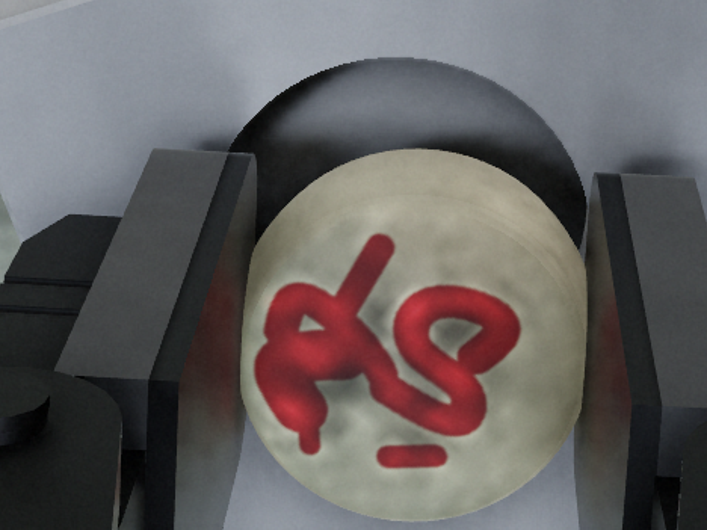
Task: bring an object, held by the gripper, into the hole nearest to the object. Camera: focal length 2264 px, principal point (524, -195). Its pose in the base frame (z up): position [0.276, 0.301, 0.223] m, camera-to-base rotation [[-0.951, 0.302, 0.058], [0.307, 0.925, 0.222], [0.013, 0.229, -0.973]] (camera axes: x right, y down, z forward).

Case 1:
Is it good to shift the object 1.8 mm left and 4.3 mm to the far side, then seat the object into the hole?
Not yet. That move goes the wrong way. Shift the object 1.8 mm left and 4.3 mm to the near side. Then push it straight in.
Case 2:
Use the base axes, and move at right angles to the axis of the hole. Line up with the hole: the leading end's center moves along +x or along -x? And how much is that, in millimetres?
0.1 mm -x
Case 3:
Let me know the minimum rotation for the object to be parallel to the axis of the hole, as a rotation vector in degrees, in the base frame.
[-1, 0, 0]
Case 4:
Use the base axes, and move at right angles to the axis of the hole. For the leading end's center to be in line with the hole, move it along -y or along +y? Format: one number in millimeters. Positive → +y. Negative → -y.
-4.7
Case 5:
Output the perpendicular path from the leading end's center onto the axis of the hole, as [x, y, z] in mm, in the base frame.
[-0.1, -4.7, 0.0]
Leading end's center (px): (417, 299)
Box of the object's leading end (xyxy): [251, 142, 584, 451]
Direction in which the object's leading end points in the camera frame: [-0.02, -0.22, 0.98]
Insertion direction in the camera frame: [-0.01, -0.23, 0.97]
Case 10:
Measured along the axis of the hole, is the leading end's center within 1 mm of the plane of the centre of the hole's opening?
Yes
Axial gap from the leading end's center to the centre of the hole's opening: 0.2 mm
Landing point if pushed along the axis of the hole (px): (417, 297)
